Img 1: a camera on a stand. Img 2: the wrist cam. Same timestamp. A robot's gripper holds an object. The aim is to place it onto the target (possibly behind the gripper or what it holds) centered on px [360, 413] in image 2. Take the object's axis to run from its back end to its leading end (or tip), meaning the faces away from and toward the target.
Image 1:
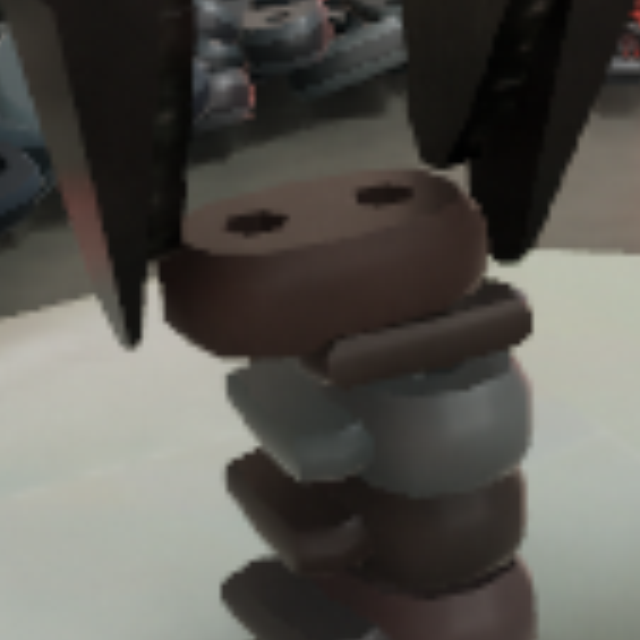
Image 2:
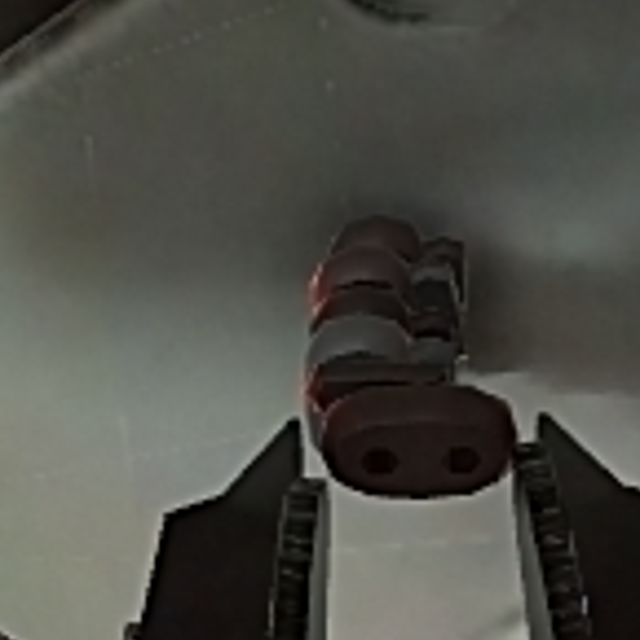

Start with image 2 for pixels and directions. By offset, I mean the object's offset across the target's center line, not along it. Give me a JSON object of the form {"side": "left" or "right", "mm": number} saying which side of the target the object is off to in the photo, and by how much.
{"side": "right", "mm": 6.6}

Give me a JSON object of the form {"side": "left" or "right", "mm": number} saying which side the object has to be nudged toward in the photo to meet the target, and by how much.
{"side": "left", "mm": 6.6}

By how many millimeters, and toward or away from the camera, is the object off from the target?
2.8 mm toward the camera.
